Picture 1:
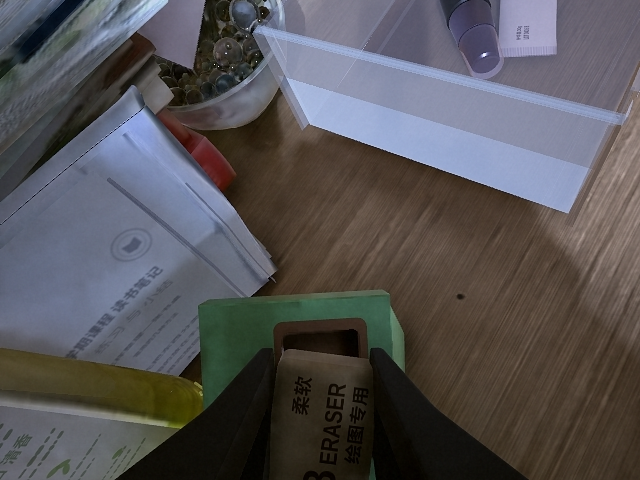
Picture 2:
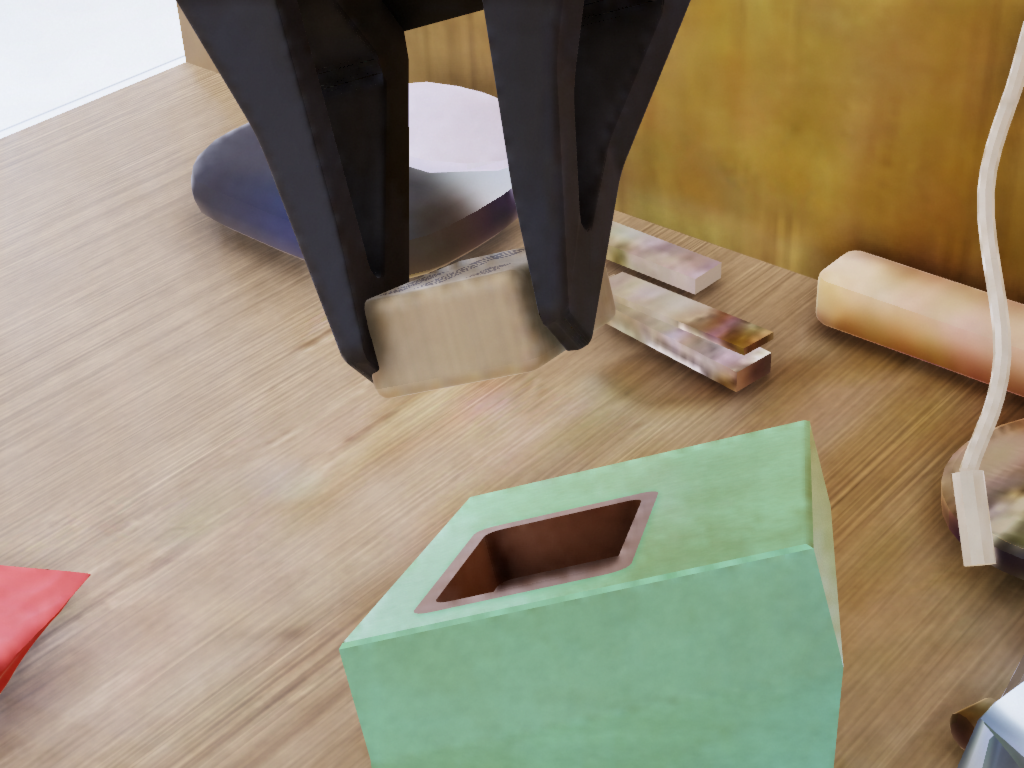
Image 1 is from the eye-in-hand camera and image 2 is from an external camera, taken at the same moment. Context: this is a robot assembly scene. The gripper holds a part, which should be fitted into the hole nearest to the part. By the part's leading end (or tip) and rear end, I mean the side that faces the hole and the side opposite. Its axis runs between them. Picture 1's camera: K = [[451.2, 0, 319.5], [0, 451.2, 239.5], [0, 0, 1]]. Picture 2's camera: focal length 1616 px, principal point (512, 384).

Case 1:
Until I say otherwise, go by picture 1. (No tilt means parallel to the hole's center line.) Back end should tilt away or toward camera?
away
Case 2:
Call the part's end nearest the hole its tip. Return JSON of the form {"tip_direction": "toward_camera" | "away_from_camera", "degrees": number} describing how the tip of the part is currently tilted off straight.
{"tip_direction": "away_from_camera", "degrees": 2}
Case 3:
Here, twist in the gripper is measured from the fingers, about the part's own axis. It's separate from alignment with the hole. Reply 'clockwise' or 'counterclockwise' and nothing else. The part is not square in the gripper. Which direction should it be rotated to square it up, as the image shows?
counterclockwise
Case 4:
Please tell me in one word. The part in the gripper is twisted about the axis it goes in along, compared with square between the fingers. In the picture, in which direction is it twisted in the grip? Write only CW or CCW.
CW
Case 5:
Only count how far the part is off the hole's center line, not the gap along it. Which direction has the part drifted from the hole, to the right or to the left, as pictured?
It has drifted to the left.
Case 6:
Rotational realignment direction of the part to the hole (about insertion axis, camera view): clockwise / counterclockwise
counterclockwise
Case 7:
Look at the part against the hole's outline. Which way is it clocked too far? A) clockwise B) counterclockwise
A
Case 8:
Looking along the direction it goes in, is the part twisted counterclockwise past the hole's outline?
No.
